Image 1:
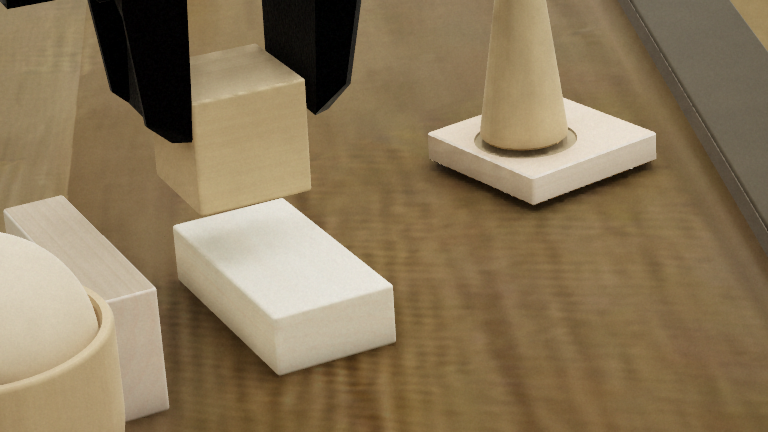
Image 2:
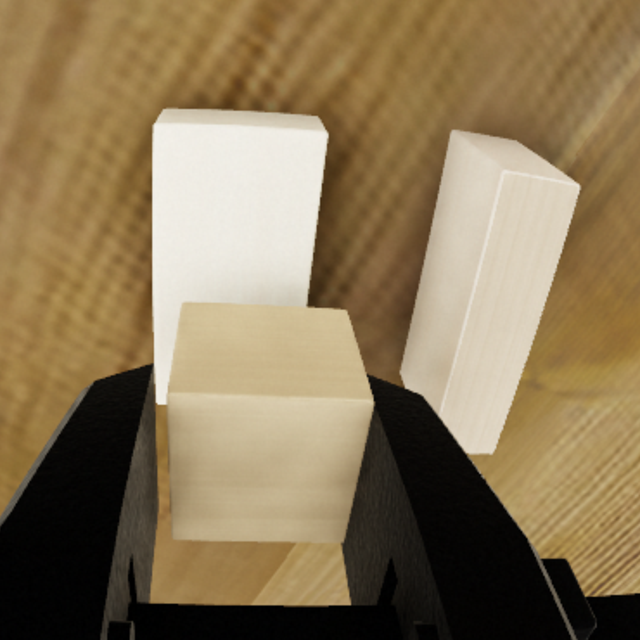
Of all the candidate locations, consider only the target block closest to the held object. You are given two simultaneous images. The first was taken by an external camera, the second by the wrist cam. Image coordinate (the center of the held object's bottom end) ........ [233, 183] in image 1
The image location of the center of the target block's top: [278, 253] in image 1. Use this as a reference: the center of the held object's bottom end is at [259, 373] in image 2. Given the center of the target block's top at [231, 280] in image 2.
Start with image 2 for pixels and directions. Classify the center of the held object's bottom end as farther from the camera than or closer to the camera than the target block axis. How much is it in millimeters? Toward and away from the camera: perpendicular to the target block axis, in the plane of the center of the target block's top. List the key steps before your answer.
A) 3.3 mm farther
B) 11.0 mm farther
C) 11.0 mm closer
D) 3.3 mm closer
Image 2: leading end at [259, 373], target block at [231, 280]
Image 1: leading end at [233, 183], target block at [278, 253]
Let g be the gap along the axis, d the offset away from image 2's camera, and s the offset to the right in image 2
s ≈ 4.7 mm
In image 2 it looks 16.4 mm out along the axis: 0.43 g + 0.9 d - 0.04 s = 16.4
In image 1 it looks 17.4 mm out along the axis: 0.91 g + 0.37 d - 0.19 s = 17.4
Solving: g = 15.6 mm, d = 11.0 mm
Answer: B

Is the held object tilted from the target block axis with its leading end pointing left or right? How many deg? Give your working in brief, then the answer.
Leading end at [259, 373]
20 mm back along its center line: [263, 443]
If it were straight, that would be at [263, 445]
The difference has a component of 0.6 px left
At about 6.48 px/mm, that's 0.6 / 6.48 = 0.1 mm
Its tail end leans asin(0.1 / 20) = 0° that way
Answer: 0 degrees

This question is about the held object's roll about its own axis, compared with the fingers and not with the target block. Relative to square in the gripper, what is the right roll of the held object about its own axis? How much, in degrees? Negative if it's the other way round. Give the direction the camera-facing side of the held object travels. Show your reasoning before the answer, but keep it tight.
Across its leading end, its midline runs from [180, 370] to [336, 376]
Square in the fingers, that would run from [180, 370] to [336, 377]
So it's rolled about 0°
Answer: 0

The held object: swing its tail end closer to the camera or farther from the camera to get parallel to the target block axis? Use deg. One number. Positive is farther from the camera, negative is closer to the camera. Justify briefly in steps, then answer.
If it were straight, the held object would be seen about 34° from end-on
It's seen about 33° from end-on
Its tail end leans 34 - 33 = 1° closer to the camera, so its leading end points farther from the camera
Answer: 1

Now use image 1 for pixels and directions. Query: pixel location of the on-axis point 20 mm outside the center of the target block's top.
[272, 175]

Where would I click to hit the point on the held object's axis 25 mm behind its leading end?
[225, 83]

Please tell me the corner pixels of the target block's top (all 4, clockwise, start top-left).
[170, 224], [283, 196], [394, 284], [273, 317]

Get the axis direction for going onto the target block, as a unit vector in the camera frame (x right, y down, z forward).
[0.06, 0.91, 0.41]

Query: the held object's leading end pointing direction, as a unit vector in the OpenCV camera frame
[0.04, 0.91, 0.42]

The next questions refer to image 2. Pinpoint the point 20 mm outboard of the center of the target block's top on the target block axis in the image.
[230, 333]

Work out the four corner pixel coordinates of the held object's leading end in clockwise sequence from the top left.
[181, 299], [347, 308], [326, 437], [181, 433]

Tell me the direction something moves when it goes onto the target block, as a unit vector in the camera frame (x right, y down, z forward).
[-0.11, -0.66, 0.74]

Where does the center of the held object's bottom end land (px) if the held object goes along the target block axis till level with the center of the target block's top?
[256, 329]

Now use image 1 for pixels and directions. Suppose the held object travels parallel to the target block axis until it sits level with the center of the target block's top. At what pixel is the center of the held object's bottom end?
[238, 243]
